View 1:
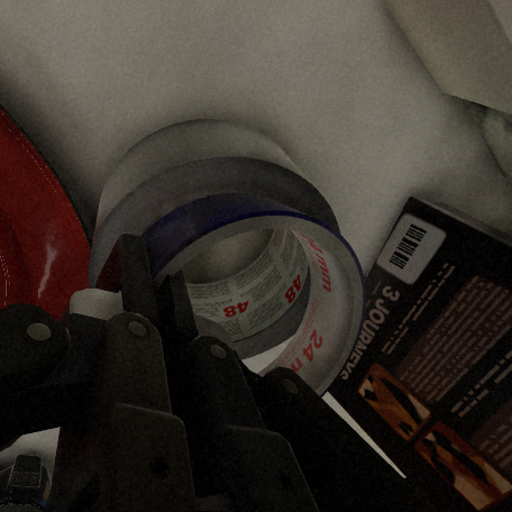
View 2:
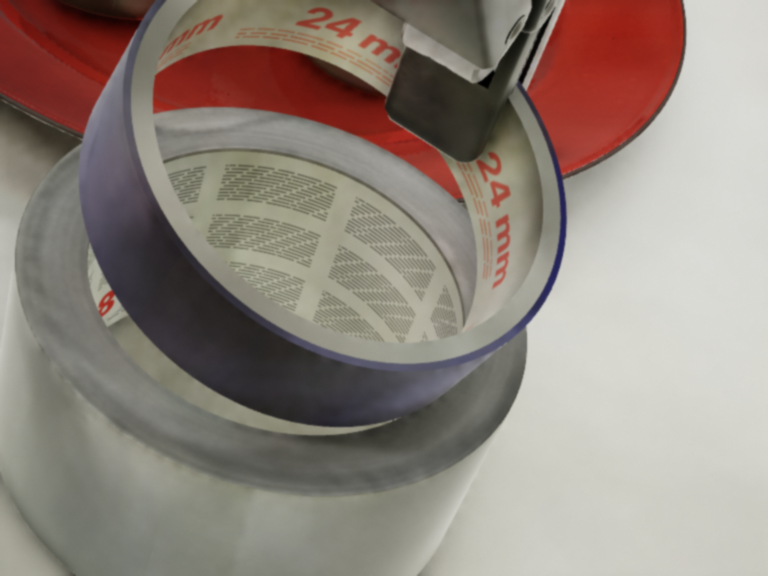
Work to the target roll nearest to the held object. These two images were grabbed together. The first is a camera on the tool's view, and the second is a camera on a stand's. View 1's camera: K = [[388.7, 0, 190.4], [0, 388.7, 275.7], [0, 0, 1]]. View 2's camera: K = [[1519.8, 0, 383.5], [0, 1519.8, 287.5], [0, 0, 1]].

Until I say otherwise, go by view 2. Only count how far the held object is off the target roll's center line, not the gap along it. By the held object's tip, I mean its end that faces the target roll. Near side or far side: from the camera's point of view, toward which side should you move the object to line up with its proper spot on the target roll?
Near side
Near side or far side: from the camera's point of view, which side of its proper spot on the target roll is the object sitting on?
Far side
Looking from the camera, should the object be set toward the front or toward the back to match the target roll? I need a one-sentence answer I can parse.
It should be set toward the front.
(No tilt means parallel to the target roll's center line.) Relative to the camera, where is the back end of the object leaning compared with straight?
Toward the camera
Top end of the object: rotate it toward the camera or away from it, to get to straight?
Away
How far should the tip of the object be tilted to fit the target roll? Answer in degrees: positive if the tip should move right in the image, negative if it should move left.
+13.3°
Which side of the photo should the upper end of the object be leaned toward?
The left.
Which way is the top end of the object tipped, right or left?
It's tipped right.
